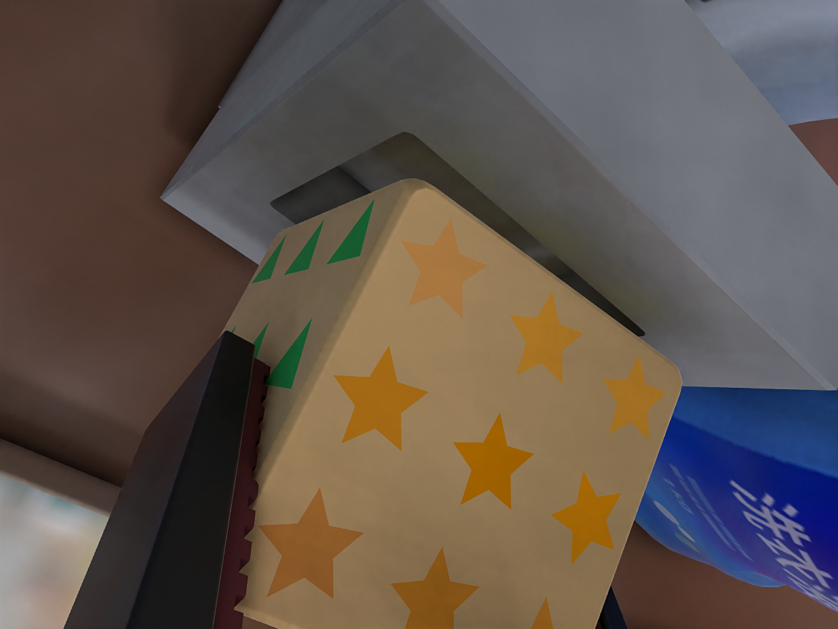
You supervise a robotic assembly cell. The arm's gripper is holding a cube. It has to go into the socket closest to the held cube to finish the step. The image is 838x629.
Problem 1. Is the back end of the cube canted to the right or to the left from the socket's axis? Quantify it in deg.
1 degree right
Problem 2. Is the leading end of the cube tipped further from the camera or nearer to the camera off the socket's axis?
Nearer
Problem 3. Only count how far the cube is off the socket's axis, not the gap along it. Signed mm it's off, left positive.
-6.0 mm
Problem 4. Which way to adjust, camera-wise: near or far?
Far.
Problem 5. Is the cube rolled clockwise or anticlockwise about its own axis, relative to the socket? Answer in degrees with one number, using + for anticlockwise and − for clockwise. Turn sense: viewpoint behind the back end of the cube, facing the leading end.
2
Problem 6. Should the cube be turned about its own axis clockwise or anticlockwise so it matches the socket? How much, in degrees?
2 degrees clockwise
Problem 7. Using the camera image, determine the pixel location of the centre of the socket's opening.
x=441, y=264
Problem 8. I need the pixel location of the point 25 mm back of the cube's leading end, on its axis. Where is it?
x=403, y=422
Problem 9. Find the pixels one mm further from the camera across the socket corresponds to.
2.1
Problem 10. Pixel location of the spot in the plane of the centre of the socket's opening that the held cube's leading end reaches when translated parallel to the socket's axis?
x=480, y=258
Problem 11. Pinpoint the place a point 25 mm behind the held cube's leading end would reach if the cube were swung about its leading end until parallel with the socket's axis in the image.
x=402, y=420
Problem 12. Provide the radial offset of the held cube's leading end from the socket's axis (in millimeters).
11.9
